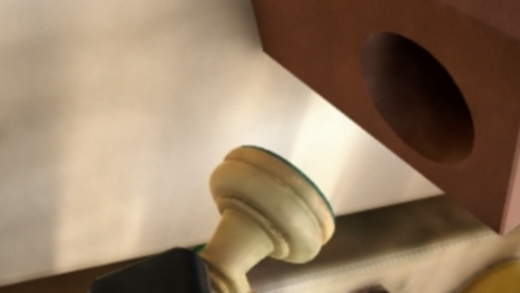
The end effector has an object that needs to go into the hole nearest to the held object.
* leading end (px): (282, 189)
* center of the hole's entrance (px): (412, 99)
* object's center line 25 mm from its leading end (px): (210, 274)
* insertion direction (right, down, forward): [0.83, -0.54, 0.14]
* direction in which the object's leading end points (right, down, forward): [0.64, -0.70, 0.31]

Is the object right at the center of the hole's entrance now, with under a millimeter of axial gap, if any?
no
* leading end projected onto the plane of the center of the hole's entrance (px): (372, 130)
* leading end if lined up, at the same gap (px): (306, 169)

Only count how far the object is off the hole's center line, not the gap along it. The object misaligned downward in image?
Yes

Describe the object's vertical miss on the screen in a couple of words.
Too far down

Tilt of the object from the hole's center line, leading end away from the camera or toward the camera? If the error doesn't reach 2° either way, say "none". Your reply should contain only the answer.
away

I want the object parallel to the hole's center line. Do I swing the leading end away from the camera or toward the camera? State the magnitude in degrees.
toward, 9°

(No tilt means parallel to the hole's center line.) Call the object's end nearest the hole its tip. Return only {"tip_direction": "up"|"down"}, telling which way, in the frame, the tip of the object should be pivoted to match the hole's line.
{"tip_direction": "down"}

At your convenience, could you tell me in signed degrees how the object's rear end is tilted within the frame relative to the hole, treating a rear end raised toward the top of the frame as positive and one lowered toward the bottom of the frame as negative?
-15°

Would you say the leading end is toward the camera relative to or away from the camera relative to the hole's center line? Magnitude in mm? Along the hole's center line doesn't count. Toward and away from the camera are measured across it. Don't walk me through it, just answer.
away, 22.3 mm

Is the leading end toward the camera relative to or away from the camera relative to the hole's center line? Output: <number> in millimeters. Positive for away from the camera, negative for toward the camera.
22.3
